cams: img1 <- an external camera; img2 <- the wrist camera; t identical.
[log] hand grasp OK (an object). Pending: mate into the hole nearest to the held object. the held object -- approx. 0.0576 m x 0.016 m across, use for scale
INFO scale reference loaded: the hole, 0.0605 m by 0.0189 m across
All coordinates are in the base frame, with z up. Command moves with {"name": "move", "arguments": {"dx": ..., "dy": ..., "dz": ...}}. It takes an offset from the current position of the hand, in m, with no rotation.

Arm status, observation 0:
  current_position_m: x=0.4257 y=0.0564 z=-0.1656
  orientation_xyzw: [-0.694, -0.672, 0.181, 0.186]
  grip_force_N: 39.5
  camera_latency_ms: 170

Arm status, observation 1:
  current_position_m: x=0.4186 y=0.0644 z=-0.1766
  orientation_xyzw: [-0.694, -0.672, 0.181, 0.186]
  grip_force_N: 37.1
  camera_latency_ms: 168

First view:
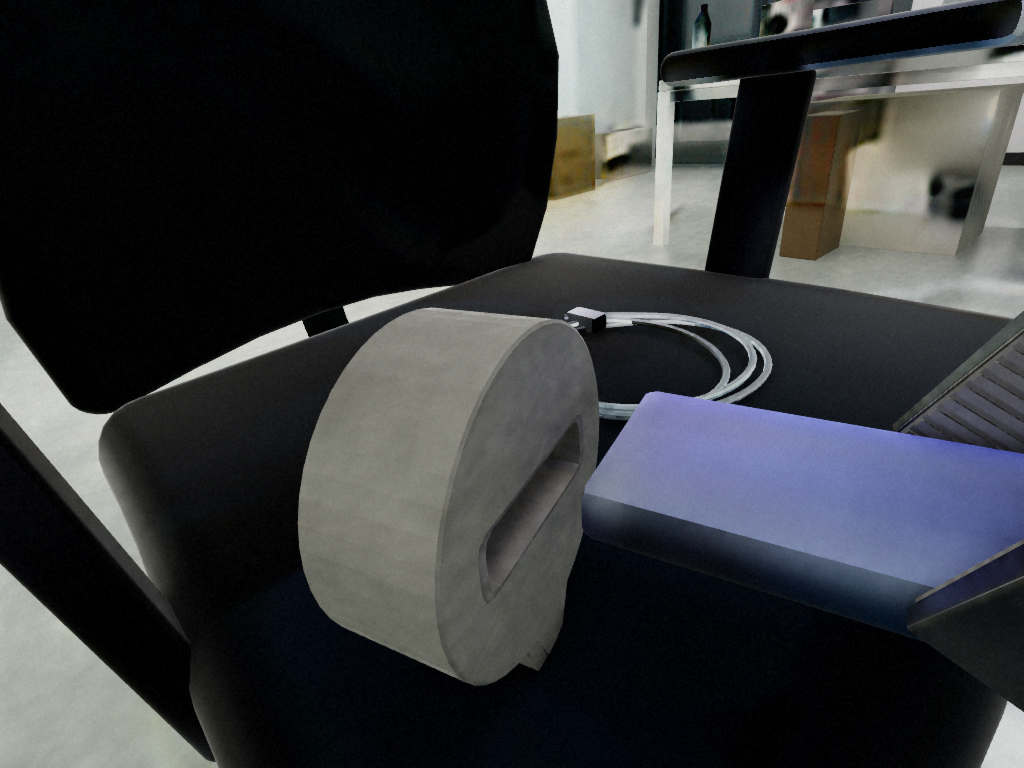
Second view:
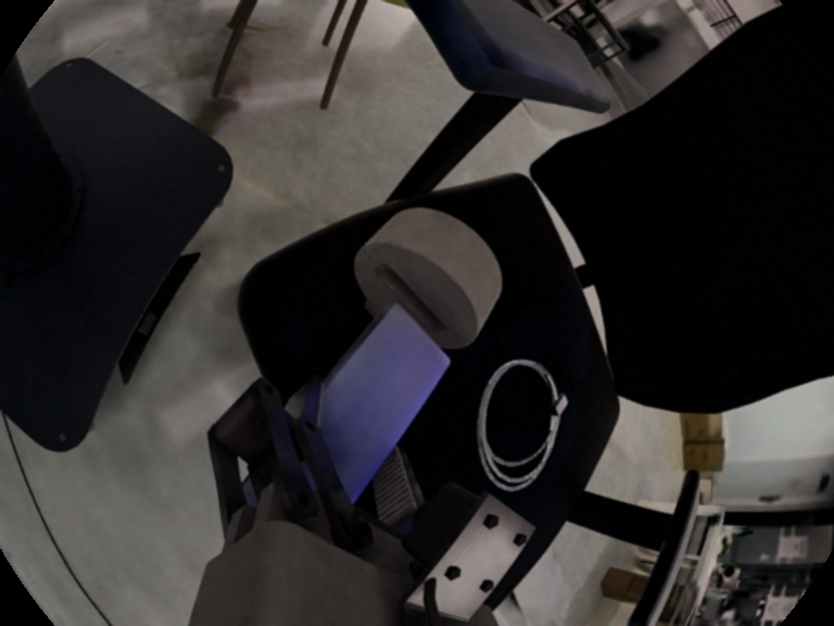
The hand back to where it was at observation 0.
{"name": "move", "arguments": {"dx": 0.0071, "dy": -0.0080, "dz": 0.0110}}
